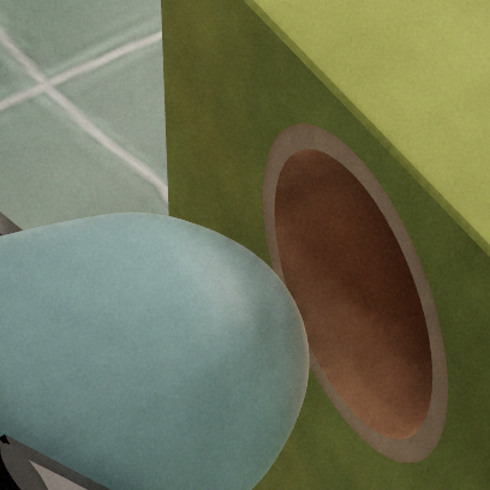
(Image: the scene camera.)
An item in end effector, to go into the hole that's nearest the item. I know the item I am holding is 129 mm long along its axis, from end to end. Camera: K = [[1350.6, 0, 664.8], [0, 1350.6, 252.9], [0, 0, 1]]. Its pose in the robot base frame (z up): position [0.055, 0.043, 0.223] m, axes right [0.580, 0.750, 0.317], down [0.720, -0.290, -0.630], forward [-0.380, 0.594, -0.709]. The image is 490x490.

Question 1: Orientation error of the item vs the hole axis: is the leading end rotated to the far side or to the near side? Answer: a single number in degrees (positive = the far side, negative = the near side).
-1
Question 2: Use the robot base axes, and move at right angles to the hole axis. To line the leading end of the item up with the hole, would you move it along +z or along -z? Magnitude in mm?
2.2 mm -z
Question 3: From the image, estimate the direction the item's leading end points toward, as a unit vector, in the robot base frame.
[0.00, 1.00, 0.02]
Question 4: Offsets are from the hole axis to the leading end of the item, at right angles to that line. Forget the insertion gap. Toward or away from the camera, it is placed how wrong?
Too much toward the camera
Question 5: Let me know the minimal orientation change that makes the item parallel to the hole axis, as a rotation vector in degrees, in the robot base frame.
[-1, 0, 0]
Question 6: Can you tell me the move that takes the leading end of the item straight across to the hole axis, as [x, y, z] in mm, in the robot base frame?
[-1.4, 0.0, -2.2]
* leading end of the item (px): (292, 316)
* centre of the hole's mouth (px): (348, 296)
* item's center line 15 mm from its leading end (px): (146, 369)
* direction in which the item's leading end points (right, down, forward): [0.76, -0.30, 0.58]
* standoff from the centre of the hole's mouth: 7.4 mm
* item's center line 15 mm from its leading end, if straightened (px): (146, 367)
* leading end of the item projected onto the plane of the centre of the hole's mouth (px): (358, 293)
